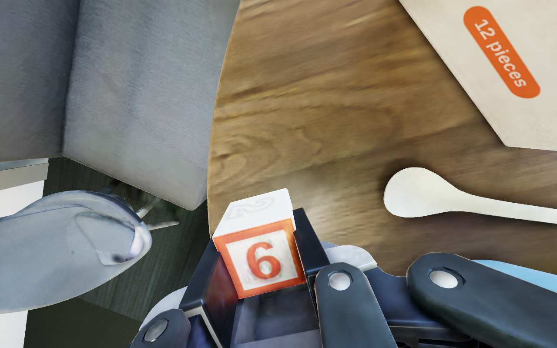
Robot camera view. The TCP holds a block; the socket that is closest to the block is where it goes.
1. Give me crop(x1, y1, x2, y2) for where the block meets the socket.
crop(150, 128, 370, 348)
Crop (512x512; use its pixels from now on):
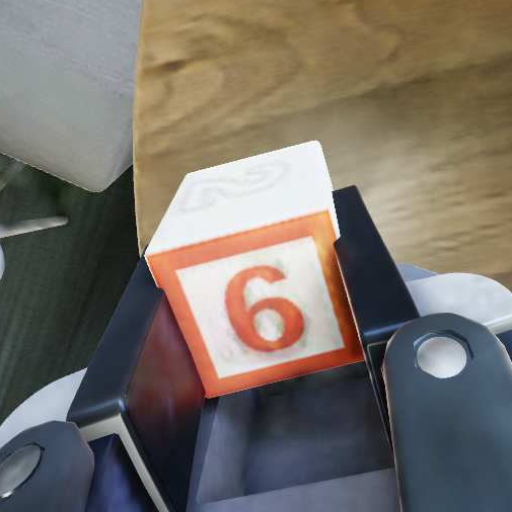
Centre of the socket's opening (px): [309, 383]
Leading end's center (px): [288, 317]
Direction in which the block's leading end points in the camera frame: [0.26, 0.93, 0.26]
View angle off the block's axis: 52 deg
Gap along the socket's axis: 5.3 mm
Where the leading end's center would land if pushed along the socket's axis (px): [295, 340]
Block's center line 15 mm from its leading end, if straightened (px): [268, 251]

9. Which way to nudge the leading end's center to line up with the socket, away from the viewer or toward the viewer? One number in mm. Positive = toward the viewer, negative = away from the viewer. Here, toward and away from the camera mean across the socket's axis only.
+11.6

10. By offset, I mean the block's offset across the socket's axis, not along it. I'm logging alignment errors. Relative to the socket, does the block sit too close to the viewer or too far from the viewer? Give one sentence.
It sits too far from the viewer.

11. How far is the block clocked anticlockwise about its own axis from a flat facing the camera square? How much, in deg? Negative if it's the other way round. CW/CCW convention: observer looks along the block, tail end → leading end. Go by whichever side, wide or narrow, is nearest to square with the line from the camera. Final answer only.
-13

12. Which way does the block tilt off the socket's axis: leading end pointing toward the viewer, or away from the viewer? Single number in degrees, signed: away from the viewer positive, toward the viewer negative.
+2

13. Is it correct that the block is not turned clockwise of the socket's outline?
Yes

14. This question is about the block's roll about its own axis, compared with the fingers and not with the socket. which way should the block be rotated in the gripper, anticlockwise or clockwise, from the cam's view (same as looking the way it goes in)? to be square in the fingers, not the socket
anticlockwise

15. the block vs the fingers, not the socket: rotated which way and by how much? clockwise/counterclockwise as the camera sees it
clockwise, 3°
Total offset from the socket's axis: 11.6 mm
